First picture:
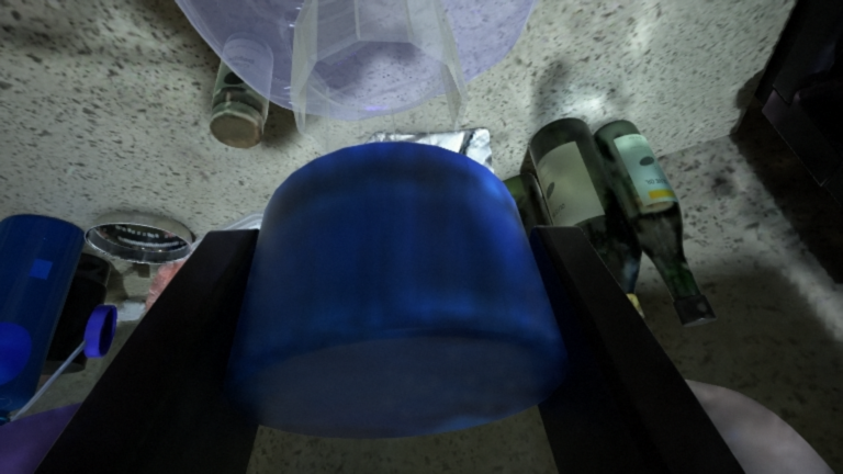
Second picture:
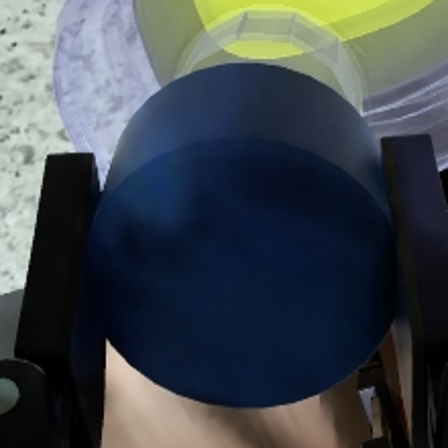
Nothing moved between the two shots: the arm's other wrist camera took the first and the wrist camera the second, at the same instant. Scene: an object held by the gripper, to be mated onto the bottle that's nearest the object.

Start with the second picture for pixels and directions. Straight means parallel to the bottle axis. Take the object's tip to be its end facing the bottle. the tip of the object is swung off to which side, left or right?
left
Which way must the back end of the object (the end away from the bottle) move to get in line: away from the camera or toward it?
Toward it
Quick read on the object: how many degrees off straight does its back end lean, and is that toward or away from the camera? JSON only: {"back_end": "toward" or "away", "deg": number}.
{"back_end": "away", "deg": 9.2}
